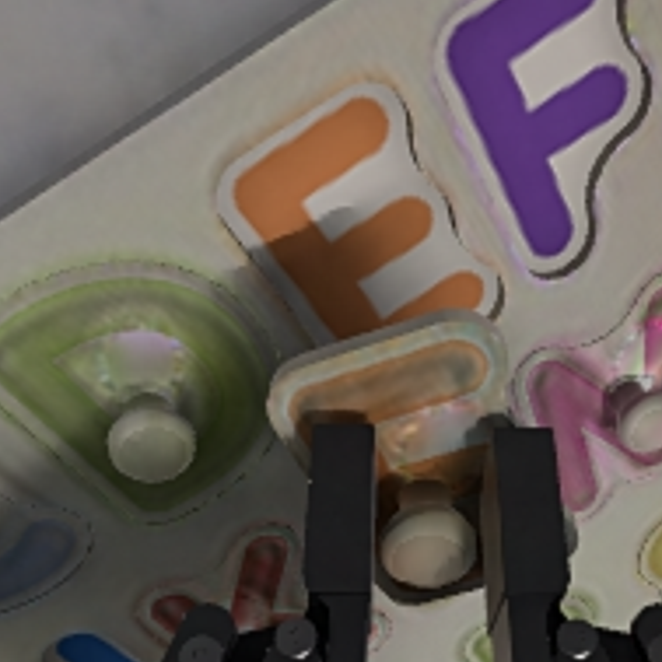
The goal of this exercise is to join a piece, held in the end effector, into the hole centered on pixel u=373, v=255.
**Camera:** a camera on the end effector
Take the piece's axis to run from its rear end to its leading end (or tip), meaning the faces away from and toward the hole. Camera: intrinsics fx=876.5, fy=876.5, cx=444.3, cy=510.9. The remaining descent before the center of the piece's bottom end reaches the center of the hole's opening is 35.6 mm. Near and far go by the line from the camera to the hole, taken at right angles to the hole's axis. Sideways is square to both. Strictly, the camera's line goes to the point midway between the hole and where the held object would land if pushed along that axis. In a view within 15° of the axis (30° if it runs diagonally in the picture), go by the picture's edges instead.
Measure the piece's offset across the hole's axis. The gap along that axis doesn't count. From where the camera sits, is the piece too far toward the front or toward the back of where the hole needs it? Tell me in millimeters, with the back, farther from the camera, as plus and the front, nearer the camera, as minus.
+13.0 mm
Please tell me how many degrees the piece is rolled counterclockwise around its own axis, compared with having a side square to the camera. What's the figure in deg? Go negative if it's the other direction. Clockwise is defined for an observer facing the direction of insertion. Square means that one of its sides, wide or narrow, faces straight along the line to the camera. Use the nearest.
18.0
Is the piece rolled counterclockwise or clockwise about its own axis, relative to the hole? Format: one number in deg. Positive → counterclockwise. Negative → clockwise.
-7.5
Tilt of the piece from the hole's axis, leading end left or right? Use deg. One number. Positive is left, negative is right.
-15.4
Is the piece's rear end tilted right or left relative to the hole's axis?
left
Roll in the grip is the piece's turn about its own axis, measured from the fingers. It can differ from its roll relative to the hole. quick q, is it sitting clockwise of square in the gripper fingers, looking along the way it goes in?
no
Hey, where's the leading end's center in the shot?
(434, 467)
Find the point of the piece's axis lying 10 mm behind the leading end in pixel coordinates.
(437, 518)
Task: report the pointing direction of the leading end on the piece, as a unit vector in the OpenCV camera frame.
[-0.05, -0.69, 0.73]
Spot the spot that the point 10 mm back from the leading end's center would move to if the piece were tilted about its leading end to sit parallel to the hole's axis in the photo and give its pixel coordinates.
(458, 512)
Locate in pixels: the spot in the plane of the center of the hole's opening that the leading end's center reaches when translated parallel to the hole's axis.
(368, 344)
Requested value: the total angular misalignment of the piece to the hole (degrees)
15.8°
